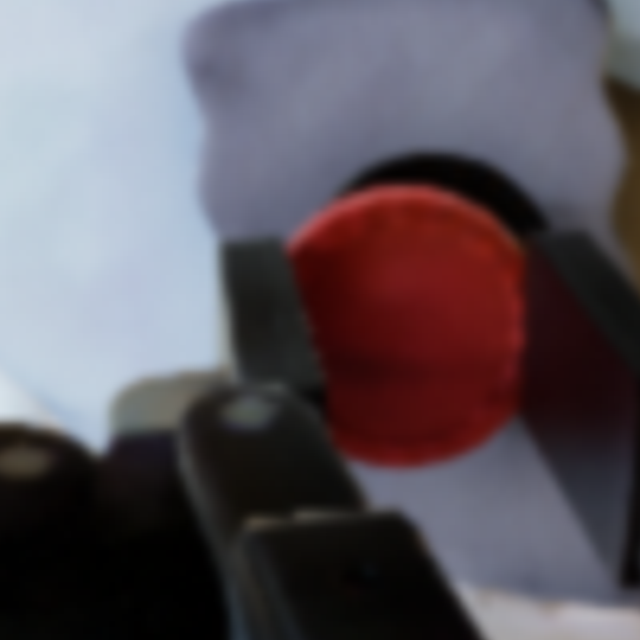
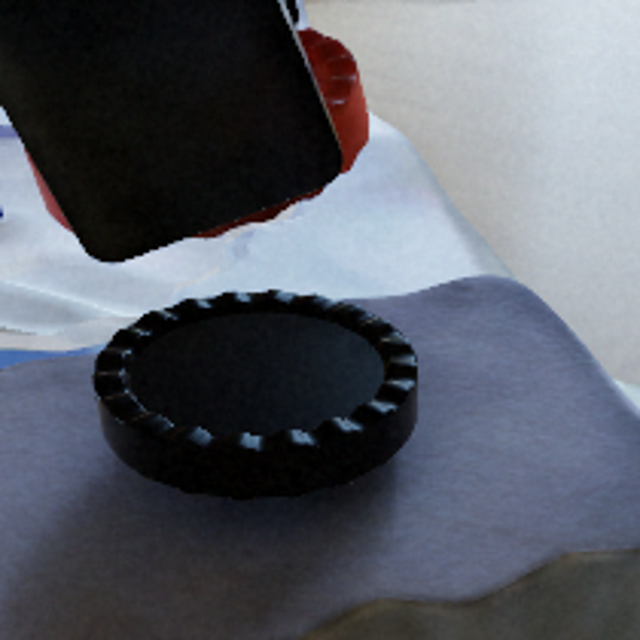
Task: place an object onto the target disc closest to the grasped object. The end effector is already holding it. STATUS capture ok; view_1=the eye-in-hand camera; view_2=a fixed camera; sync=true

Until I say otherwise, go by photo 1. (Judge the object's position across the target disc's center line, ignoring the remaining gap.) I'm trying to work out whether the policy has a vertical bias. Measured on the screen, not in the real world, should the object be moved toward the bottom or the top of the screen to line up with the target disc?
Top
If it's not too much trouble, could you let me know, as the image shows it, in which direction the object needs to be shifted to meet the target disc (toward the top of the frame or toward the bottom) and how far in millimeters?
Toward the top of the frame, 4 mm
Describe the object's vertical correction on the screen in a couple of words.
Move it up
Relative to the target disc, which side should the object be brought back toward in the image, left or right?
Right
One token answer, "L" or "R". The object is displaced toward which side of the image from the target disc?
L
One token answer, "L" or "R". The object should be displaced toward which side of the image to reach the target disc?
R
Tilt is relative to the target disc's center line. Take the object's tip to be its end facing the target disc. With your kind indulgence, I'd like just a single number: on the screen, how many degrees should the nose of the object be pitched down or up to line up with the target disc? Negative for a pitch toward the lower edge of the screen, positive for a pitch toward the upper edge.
-12°
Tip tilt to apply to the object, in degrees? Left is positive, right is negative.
-7°
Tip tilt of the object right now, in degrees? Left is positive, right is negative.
+7°
